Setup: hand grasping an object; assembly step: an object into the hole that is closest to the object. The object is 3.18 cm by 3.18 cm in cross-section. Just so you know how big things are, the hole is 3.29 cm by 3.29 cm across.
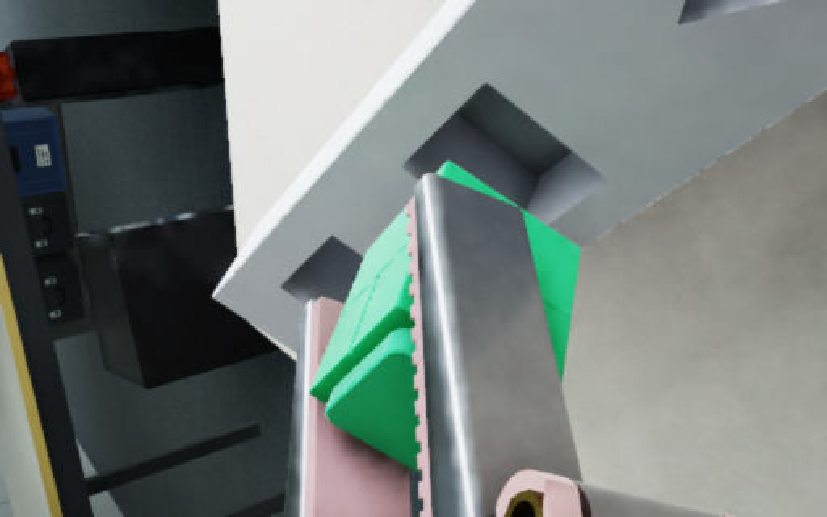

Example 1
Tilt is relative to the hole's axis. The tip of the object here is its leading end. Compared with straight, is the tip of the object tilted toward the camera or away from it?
The tip is tilted 6° away from the camera.

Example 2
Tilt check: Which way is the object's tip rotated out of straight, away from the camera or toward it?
The tip is rotated 6° away from the camera.

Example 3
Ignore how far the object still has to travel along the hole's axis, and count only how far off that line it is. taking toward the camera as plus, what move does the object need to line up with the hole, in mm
+3 mm

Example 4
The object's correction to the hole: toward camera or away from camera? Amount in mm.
Toward camera, 3 mm.

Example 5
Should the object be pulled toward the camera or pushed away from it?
pulled

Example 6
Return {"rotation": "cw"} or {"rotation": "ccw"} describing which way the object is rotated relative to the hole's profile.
{"rotation": "ccw"}

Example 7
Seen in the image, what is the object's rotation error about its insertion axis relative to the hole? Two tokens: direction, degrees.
anticlockwise 3

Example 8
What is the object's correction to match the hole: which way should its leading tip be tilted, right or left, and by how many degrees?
Right, 4 degrees

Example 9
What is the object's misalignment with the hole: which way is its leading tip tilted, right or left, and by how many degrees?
Left, 4 degrees
